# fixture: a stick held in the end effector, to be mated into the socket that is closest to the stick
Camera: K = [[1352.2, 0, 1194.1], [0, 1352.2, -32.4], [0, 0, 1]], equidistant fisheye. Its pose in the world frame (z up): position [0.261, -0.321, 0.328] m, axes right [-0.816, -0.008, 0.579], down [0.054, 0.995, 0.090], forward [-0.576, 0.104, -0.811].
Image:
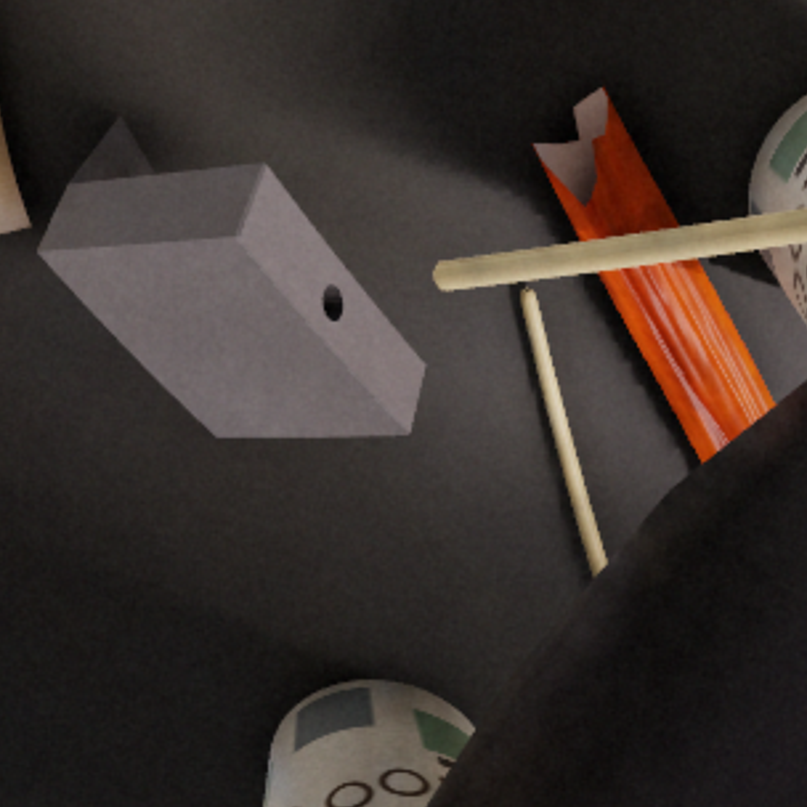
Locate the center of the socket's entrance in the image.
[332, 302]
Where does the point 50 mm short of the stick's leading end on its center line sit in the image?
[696, 241]
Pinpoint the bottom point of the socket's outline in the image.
[335, 321]
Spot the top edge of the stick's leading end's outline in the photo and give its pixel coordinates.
[439, 261]
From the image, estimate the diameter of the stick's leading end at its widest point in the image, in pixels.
30 px
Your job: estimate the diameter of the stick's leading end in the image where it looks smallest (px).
18 px
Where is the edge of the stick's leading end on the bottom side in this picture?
[442, 290]
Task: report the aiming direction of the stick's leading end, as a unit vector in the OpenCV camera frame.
[-0.97, 0.20, 0.12]
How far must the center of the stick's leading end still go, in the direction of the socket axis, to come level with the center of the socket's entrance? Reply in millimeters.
21.5 mm
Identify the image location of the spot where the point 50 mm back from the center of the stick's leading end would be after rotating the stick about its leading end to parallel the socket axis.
[722, 250]
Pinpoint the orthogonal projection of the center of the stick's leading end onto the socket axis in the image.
[437, 295]
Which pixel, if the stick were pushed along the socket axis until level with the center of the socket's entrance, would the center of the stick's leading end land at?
[336, 284]
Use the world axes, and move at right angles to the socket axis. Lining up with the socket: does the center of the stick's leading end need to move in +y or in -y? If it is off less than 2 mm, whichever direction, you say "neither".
+y
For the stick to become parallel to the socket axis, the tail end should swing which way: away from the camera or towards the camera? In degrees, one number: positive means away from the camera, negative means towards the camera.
10
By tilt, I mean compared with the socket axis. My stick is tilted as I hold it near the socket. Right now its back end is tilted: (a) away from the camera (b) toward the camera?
b
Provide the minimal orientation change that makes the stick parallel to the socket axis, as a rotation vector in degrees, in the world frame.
[-1, -9, -5]
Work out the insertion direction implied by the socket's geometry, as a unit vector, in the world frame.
[0.84, 0.14, -0.52]
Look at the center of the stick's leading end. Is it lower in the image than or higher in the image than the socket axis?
higher
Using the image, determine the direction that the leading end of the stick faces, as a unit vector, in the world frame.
[0.73, 0.22, -0.64]
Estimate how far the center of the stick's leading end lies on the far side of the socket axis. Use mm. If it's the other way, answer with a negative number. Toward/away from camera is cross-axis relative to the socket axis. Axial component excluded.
1.8
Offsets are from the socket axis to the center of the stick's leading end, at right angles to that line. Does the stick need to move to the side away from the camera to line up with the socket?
No
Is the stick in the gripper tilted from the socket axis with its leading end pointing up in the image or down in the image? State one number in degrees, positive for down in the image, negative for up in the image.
2
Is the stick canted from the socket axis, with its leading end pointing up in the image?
no
